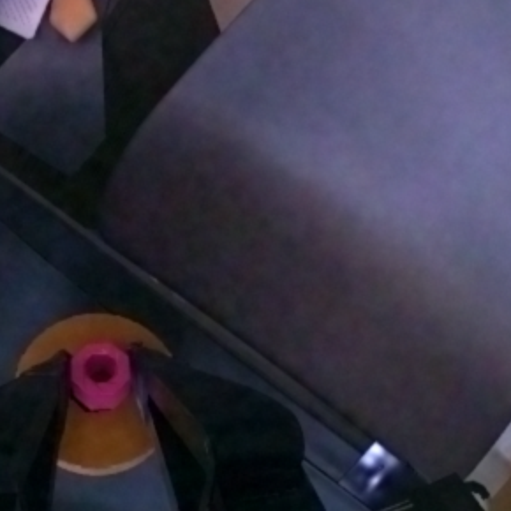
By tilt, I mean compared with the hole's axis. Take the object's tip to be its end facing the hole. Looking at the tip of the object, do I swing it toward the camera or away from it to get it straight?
Away
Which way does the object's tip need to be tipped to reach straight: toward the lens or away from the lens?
Away from the lens, by 5°.
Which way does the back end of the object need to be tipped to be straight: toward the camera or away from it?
The back end needs to be tipped toward the camera.
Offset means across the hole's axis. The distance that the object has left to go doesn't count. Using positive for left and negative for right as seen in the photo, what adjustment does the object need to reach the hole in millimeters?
+1.8 mm
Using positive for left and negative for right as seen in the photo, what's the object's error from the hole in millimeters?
-1.8 mm
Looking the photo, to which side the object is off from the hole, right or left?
Right
